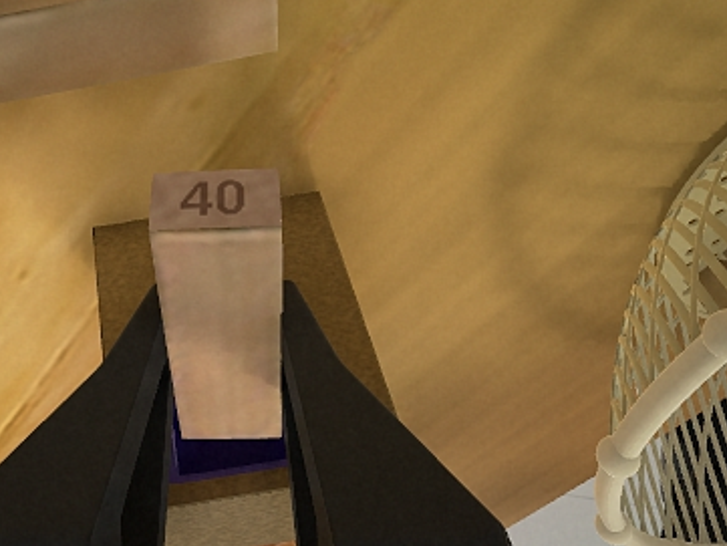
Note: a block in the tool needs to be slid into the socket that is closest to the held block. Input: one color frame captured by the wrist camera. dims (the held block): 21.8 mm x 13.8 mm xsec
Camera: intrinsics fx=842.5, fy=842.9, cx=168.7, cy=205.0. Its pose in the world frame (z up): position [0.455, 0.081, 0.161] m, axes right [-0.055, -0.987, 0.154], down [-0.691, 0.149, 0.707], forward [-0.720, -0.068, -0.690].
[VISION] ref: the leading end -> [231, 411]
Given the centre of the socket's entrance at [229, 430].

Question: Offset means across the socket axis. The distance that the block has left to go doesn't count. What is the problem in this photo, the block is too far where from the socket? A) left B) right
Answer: B

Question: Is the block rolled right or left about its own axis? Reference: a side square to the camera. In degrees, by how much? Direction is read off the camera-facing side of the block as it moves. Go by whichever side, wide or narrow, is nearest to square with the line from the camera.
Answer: left, 3.4°

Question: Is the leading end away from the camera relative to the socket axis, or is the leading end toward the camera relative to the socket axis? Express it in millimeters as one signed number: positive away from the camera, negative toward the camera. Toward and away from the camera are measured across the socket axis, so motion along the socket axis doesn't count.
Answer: 1.9

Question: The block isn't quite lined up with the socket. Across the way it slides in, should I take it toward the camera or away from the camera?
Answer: toward

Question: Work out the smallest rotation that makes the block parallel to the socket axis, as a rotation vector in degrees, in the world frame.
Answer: [0, -1, 1]

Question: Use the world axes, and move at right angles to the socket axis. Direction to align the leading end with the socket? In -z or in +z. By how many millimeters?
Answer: +z, 1.8 mm

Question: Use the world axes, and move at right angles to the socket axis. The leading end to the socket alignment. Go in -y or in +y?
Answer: +y

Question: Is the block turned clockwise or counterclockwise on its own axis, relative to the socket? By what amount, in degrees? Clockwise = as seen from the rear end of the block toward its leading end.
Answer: clockwise, 9.3°

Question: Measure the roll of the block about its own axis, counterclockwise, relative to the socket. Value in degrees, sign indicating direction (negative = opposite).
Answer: -9.3

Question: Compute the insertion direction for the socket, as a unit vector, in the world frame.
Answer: [-1.00, -0.05, 0.00]

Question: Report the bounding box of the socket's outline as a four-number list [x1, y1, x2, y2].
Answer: [167, 386, 296, 476]

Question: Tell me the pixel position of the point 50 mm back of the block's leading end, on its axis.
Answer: [219, 262]

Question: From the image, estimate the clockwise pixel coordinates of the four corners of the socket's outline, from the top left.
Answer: [167, 404], [278, 386], [296, 457], [177, 476]

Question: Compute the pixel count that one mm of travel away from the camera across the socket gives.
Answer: 4.1

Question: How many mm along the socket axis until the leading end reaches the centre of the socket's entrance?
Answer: 4.7 mm

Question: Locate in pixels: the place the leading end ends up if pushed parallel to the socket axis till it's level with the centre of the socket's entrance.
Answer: [232, 422]
